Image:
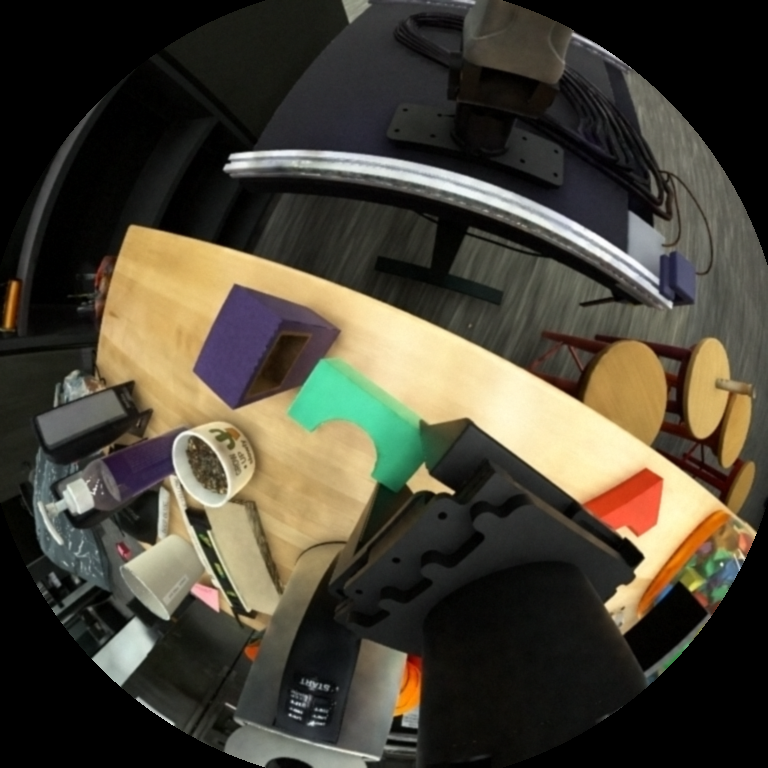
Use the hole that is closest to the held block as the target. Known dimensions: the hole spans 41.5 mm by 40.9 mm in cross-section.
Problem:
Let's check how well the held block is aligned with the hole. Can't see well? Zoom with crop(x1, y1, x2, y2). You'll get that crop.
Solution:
crop(180, 280, 420, 520)
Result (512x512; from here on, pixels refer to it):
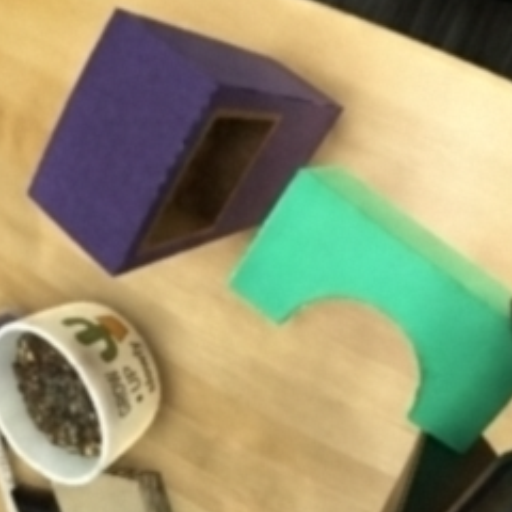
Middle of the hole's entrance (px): (213, 179)
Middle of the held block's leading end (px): (286, 220)
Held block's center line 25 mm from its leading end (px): (358, 274)
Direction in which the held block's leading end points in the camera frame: [-0.81, -0.59, 0.02]
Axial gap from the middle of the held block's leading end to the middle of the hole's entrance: 25.6 mm
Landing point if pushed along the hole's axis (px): (217, 167)
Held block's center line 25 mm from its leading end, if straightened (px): (358, 274)

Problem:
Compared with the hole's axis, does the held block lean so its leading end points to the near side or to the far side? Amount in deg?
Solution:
0°

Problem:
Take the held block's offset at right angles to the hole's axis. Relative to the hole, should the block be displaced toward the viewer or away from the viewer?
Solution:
Away from the viewer

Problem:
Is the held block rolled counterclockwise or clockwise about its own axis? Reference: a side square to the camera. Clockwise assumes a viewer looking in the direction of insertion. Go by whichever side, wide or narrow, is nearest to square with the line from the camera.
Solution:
Counterclockwise

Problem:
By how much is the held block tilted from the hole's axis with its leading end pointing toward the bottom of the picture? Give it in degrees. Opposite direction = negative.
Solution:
0
